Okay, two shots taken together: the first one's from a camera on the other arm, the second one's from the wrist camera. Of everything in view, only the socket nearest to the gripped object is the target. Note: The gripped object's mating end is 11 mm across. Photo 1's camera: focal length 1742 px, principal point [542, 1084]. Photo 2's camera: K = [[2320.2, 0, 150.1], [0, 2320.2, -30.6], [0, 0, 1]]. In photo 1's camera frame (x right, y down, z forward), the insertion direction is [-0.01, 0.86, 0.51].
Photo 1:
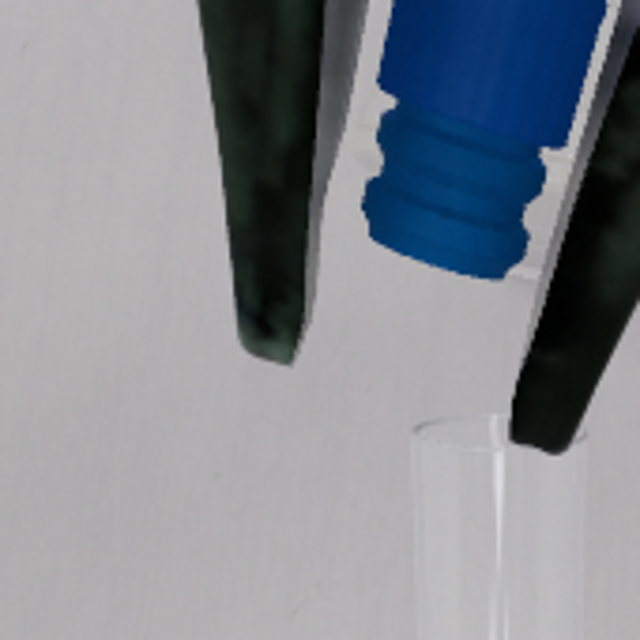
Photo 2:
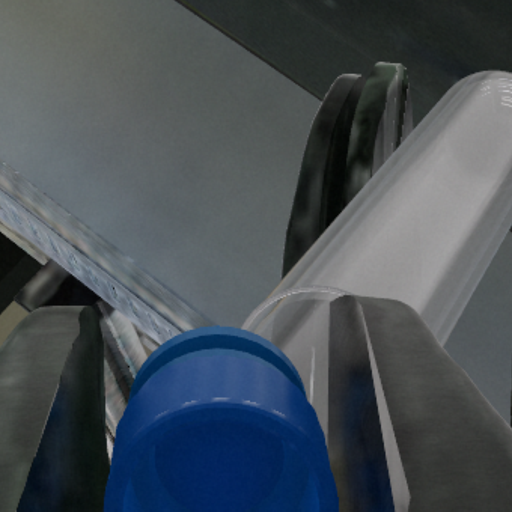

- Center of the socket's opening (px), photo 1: [498, 430]
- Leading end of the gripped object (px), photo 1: [437, 256]
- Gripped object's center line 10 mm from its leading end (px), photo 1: [478, 88]
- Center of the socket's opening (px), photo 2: [320, 375]
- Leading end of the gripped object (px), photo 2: [217, 402]
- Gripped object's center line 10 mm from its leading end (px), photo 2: [219, 466]
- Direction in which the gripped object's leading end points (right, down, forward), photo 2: [0.02, -0.18, 0.98]
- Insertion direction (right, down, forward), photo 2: [0.30, -0.16, 0.94]
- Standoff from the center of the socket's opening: 10.5 mm
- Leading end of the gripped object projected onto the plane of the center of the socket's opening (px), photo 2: [261, 349]
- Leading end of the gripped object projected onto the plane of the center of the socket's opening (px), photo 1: [441, 425]
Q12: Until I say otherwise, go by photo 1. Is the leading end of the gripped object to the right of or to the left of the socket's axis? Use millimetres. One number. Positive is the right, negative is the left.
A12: -3.9
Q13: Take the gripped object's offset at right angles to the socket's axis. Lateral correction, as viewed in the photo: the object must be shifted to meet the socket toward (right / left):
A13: Right
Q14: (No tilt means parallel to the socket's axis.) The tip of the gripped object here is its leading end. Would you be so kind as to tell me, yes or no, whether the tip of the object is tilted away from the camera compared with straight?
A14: Yes
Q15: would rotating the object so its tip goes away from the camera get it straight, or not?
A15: no
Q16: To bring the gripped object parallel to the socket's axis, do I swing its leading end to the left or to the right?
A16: Right
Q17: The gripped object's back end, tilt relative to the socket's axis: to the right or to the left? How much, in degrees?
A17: 16 degrees right
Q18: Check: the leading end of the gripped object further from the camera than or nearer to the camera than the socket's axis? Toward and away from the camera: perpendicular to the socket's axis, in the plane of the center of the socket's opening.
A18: Further
